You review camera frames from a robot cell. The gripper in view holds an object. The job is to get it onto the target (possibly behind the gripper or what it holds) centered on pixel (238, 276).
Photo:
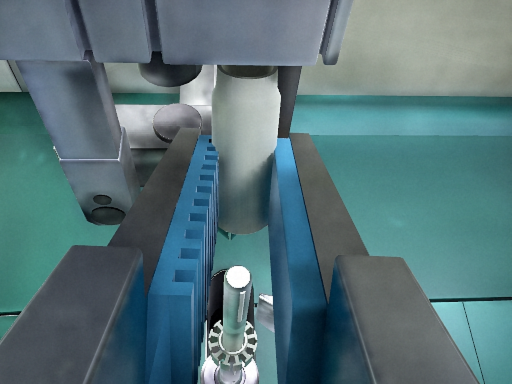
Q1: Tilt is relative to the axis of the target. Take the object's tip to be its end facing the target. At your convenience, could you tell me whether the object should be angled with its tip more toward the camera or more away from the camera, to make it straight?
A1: Away
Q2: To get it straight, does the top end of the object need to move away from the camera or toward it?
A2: Toward
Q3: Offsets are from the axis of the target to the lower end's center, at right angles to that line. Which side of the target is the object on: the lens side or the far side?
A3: the lens side
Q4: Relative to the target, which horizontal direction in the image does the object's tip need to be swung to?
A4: Left
